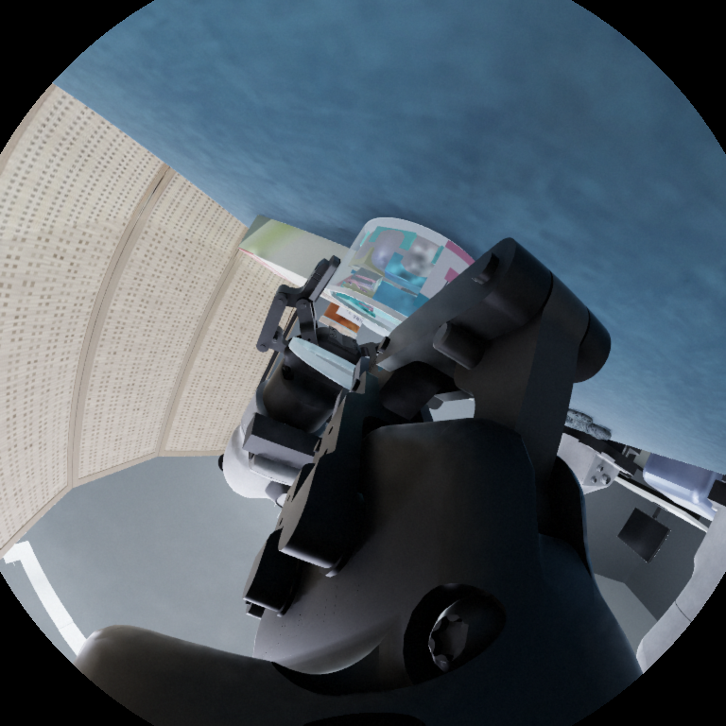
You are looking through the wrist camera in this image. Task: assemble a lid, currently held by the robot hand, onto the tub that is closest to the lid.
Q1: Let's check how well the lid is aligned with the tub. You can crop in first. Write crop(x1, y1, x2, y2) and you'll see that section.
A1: crop(200, 170, 520, 490)
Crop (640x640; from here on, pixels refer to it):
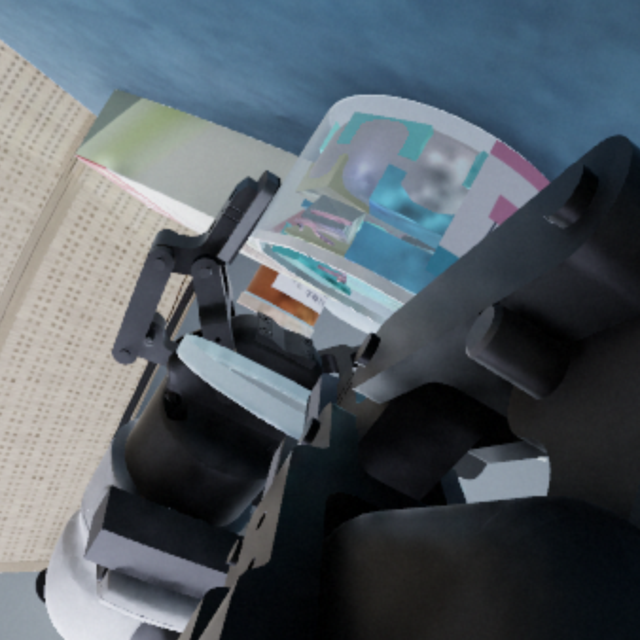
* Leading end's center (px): [326, 410]
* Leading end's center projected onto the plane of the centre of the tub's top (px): [382, 308]
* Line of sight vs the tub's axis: 84°
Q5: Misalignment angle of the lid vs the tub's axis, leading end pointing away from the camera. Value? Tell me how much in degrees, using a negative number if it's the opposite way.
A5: 1
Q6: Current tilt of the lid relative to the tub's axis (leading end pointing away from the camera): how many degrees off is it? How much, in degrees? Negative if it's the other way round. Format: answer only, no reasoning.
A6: 1
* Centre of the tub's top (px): [375, 309]
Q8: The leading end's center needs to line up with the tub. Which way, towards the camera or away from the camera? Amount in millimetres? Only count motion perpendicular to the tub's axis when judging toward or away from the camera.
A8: Unclear from this view: probably between 2 mm towards and 23 mm away. A closer look or another angle would help.
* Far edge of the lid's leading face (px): [330, 401]
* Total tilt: 1°
